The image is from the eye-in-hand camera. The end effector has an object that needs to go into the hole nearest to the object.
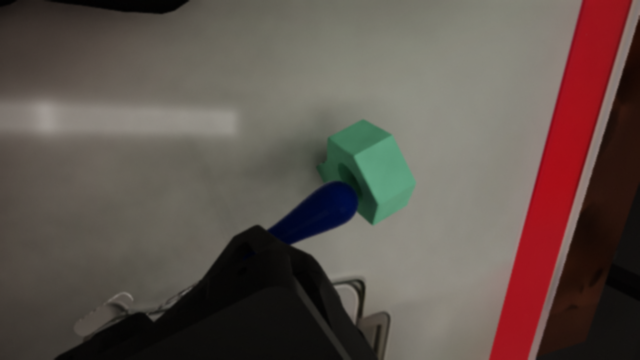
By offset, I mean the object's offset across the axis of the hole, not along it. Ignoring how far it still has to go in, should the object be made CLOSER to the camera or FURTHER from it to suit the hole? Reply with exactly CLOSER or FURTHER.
FURTHER
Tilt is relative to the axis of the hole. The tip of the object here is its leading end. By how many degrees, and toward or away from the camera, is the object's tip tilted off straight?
12.8 degrees, toward the camera.
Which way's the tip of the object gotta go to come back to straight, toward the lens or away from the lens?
Away
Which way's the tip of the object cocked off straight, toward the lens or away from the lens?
Toward
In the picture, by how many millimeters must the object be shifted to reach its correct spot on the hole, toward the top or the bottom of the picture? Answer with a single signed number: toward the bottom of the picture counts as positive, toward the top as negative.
-4.9 mm
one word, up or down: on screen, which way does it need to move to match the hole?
up
